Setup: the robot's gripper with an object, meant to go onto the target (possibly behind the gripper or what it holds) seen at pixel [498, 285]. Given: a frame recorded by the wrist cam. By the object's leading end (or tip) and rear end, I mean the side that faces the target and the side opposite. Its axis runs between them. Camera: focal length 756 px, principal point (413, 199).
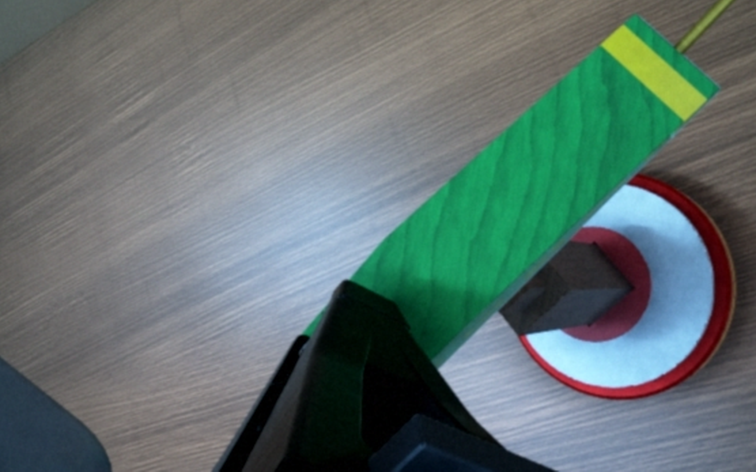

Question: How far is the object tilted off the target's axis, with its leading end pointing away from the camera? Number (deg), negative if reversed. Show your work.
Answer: Leading end at (457, 284)
30 mm back along its center line: (413, 310)
If it were straight, that would be at (405, 284)
The difference has a component of 6.0 px toward the camera
At about 3.37 px/mm, that's 6.0 / 3.37 = 1.8 mm
Its rear end leans asin(1.8 / 30) = 3° that way, so its leading end points away from the camera
=> 3

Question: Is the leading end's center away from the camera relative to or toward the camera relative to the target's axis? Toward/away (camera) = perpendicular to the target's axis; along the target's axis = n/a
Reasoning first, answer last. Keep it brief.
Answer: Leading end at (457, 284), target at (498, 285)
Gap along the axis ≈ 34.5 mm
Pushed straight on, it lands at (503, 284)
Its miss has a component of 4.8 px toward the camera
Scale that way ≈ 2.79 px/mm
Offset = 4.8 / 2.79 = 1.7 mm
=> Toward

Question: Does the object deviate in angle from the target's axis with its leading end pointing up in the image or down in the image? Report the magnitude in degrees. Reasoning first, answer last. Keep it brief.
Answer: Leading end at (457, 284)
30 mm back along its center line: (413, 310)
If it were straight, that would be at (405, 284)
The difference has a component of 26.0 px down in the image
At about 3.92 px/mm, that's 26.0 / 3.92 = 6.6 mm
Its rear end leans asin(6.6 / 30) = 13° that way, so its leading end points up in the image
=> Up, 13°
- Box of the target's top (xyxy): [475, 258, 523, 311]
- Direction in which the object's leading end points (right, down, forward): [0.43, -0.12, 0.90]
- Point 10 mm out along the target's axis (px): (486, 285)
